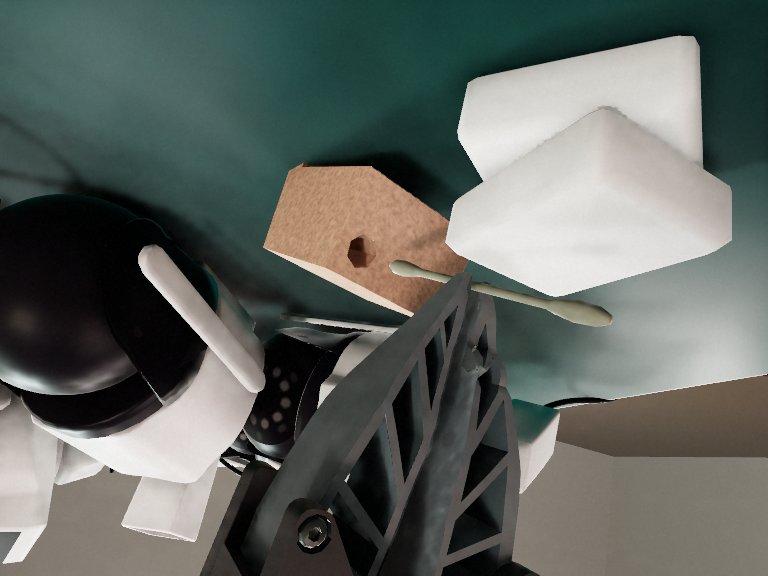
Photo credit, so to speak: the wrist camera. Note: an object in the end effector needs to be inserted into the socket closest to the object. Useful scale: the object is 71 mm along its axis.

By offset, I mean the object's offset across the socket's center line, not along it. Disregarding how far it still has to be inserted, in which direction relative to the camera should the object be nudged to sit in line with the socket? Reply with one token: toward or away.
toward
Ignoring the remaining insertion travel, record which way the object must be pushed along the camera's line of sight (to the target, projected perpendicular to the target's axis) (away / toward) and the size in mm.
Toward, 5.8 mm
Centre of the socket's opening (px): (362, 251)
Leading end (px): (392, 265)
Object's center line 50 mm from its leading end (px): (522, 298)
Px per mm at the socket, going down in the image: 3.4
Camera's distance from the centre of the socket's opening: 16.1 cm
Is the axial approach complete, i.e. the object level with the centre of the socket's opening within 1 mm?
No
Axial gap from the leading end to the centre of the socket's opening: 0.84 cm
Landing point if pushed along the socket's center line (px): (376, 261)
